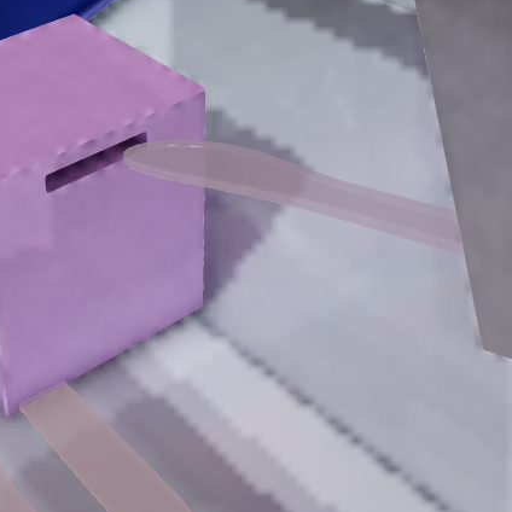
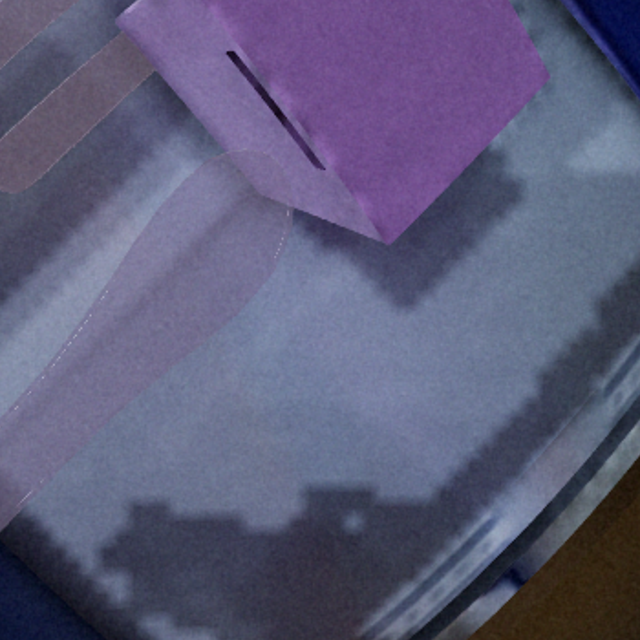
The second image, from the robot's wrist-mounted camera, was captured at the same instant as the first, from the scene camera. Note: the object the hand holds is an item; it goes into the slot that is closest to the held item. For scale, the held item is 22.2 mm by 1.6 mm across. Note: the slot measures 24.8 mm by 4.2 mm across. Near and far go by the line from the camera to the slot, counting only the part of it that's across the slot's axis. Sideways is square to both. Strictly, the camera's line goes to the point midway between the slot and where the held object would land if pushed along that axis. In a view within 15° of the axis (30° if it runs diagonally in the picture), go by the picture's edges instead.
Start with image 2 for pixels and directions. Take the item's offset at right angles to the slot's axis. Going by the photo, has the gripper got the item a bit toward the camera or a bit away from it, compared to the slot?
A bit toward the camera, 2 mm.
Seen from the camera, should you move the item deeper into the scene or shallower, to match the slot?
Deeper
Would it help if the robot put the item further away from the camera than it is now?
Yes
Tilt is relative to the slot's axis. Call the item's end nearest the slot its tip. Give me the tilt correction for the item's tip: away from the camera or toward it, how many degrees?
Toward the camera, 18°
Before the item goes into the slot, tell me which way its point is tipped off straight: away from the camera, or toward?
Away
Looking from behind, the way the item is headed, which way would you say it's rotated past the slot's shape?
Clockwise.
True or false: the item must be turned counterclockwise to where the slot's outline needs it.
True
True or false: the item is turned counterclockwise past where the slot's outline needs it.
False
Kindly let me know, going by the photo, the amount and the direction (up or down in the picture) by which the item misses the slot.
Down, 8 mm
